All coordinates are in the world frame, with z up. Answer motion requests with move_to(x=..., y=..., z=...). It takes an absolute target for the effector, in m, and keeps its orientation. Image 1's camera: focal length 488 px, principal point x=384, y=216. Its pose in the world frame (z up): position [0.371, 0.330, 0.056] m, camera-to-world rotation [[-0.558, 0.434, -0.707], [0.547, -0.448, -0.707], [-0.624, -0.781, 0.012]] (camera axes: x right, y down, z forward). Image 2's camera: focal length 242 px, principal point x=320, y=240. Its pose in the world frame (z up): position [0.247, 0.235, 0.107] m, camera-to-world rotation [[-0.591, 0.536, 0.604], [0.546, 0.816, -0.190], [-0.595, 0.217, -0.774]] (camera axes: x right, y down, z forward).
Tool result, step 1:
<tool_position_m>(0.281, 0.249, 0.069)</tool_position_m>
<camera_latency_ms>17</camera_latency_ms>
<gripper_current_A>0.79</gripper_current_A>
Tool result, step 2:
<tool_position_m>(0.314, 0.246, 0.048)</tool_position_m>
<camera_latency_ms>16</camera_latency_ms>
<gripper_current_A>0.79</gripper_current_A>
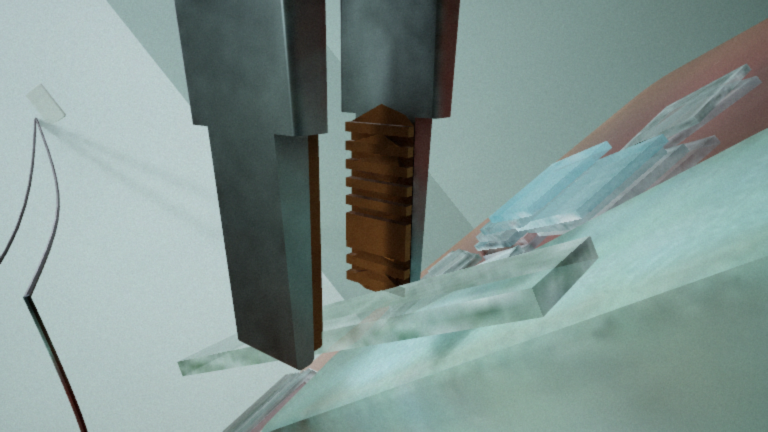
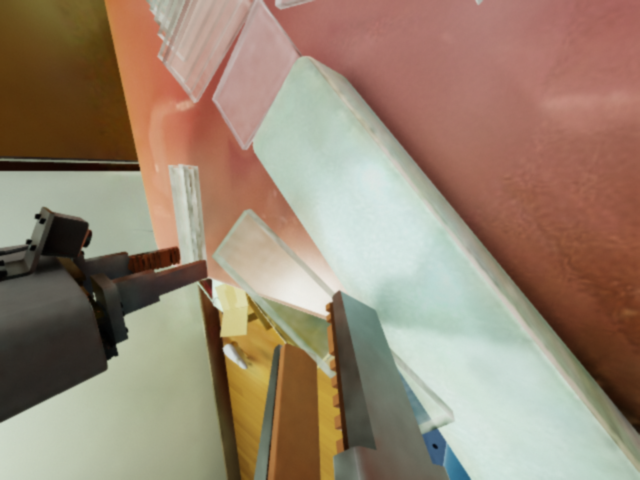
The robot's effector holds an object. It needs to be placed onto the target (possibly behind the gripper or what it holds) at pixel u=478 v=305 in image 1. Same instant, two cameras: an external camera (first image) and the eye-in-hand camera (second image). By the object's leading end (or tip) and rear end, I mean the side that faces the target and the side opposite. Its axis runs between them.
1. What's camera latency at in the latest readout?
16 ms
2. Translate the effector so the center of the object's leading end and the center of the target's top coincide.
move_to(x=0.288, y=0.255, z=0.032)
